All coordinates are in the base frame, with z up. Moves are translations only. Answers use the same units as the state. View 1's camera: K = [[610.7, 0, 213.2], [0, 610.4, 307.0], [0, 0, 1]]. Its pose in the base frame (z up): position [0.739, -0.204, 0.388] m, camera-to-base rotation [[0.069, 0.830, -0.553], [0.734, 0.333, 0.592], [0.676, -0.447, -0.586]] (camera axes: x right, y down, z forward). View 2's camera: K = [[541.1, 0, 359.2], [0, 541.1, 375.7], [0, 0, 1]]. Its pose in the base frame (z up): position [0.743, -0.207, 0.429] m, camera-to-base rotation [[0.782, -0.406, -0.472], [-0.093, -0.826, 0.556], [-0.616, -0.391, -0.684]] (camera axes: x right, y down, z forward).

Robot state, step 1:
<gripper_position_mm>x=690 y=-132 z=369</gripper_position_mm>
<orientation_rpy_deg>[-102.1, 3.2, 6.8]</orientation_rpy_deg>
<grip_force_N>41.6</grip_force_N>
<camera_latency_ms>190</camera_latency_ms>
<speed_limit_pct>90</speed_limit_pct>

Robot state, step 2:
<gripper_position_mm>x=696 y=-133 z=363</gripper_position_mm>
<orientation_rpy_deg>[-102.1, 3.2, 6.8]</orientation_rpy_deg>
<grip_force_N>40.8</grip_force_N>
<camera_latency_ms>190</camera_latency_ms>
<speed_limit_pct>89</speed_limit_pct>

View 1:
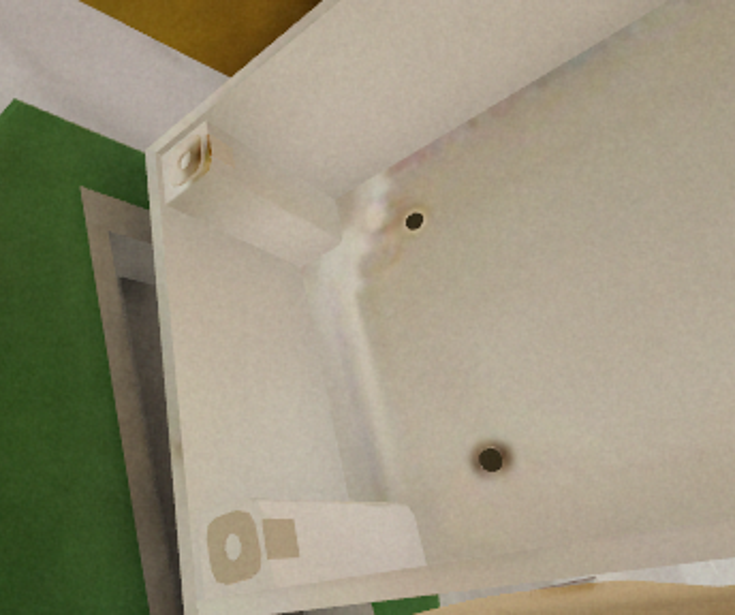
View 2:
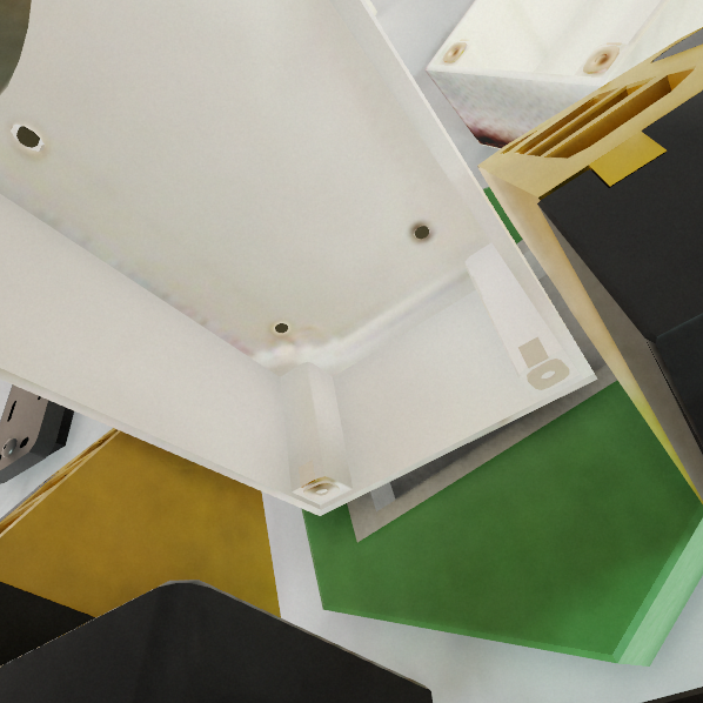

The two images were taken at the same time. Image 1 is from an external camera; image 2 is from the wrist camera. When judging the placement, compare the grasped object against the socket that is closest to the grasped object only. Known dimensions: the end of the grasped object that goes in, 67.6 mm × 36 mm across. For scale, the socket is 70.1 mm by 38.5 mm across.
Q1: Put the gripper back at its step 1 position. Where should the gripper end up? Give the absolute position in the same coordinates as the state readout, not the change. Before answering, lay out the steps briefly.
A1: Now at x=696 y=-133 z=363
Move by x=-6 y=1 z=6
x: 696 - 6 = 690
y: -133 + 1 = -132
z: 363 + 6 = 369
Final answer: x=690 y=-132 z=369
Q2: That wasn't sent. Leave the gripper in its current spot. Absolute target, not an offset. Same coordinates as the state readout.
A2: x=696 y=-133 z=363
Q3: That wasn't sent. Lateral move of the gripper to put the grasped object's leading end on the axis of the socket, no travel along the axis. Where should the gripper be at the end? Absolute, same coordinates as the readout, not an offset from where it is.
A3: x=703 y=-127 z=363
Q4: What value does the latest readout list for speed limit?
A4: 89%
